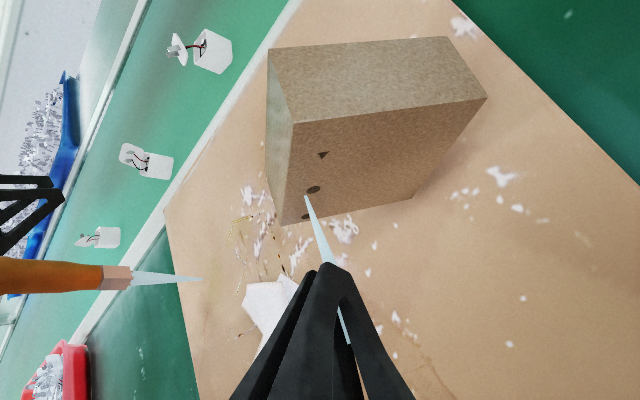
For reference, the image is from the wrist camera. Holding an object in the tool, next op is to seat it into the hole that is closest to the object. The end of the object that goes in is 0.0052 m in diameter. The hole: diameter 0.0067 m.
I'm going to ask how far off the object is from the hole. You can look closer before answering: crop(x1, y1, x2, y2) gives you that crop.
crop(230, 160, 340, 270)
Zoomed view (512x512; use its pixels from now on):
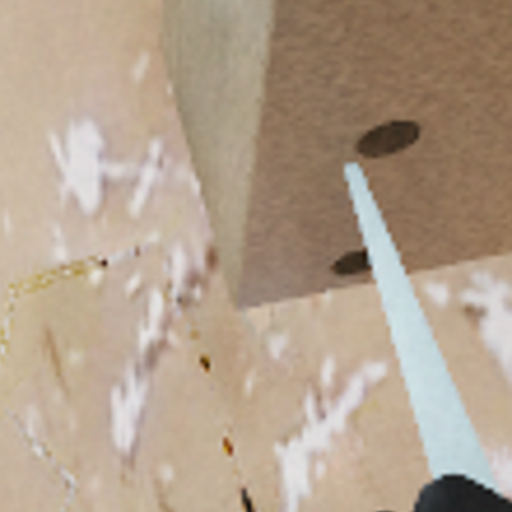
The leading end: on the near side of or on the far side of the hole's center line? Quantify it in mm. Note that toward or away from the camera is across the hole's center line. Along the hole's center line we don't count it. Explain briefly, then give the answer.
Leading end at (351, 166), hole at (388, 139)
Gap along the axis ≈ 1.1 mm
Pushed straight in, it lands at (348, 157)
Its miss has a component of 4.8 px to the far side
Scale that way ≈ 4.7 px/mm
Offset = 4.8 / 4.7 = 1.0 mm
Final answer: 1.0 mm to the far side
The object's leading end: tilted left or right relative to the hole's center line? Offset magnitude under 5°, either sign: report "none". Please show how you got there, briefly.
Leading end at (351, 166)
20 mm back along its center line: (417, 352)
If it were straight, that would be at (410, 348)
The difference has a component of 5.3 px right
At about 10.7 px/mm, that's 5.3 / 10.7 = 0.5 mm
Its back end leans asin(0.5 / 20) = 1° that way, so its leading end points left
Final answer: none
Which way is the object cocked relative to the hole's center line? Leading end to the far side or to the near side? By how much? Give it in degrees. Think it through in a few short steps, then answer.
If it were straight, the object would be seen about 63° from end-on
It's seen about 68° from end-on
Its back end leans 68 - 63 = 5° to the far side, so its leading end points to the near side
Final answer: 5° to the near side
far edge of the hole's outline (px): (393, 154)
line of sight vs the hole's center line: 62°
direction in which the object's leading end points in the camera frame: [-0.33, -0.88, 0.35]
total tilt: 5°
